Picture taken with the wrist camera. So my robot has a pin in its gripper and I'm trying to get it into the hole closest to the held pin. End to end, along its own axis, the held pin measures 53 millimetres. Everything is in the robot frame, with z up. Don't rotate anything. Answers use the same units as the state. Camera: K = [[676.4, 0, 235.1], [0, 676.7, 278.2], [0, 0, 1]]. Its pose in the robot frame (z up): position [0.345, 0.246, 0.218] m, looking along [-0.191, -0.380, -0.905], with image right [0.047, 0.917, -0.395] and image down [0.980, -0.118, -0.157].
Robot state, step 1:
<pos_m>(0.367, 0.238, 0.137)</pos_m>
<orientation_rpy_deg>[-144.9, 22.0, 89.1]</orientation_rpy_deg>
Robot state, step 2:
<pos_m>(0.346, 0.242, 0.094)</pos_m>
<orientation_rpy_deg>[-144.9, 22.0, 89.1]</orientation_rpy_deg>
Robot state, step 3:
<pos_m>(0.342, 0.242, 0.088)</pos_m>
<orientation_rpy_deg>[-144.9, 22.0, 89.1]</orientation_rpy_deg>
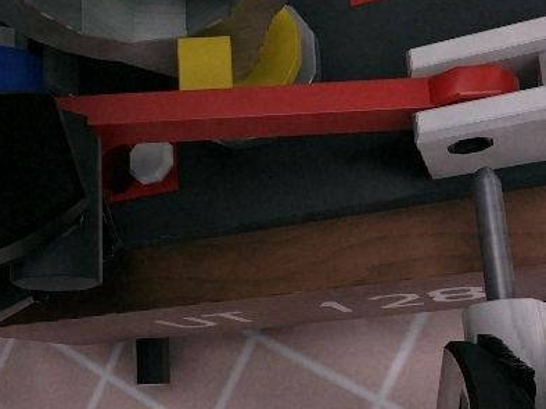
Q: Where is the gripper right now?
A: (0.342, 0.242, 0.088)

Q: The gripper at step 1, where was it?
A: (0.367, 0.238, 0.137)

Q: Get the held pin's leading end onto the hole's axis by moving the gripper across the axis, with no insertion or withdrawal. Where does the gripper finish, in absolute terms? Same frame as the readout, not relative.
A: (0.342, 0.240, 0.091)
